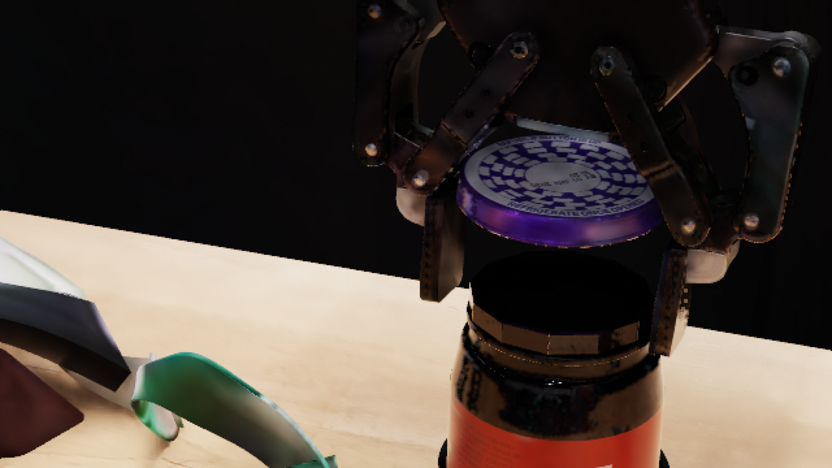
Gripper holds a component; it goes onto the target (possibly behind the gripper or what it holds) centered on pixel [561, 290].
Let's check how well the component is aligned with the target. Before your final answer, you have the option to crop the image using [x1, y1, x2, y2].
[380, 90, 730, 440]
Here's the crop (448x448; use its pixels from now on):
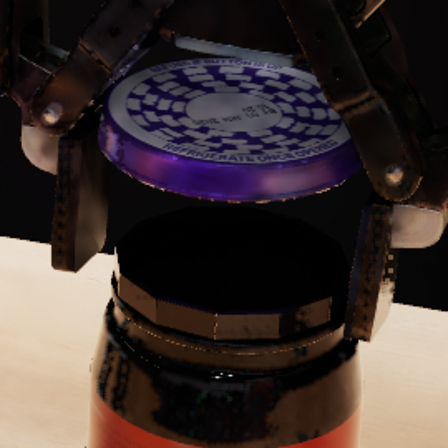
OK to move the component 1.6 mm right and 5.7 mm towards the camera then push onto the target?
Yes. It's already straight, so go ahead.
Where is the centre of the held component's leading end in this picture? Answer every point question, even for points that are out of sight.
[231, 141]
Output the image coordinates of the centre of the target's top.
[231, 256]
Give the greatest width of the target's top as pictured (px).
234 px
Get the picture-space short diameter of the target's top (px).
109 px
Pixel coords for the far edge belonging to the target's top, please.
[234, 205]
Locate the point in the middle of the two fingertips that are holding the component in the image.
[215, 320]
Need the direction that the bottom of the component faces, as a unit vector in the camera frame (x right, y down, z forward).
[-0.01, 0.89, 0.45]
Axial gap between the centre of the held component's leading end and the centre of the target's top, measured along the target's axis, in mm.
29.4 mm
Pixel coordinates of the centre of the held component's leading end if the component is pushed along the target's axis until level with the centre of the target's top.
[225, 246]
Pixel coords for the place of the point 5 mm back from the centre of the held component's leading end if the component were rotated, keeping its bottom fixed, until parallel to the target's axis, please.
[232, 122]
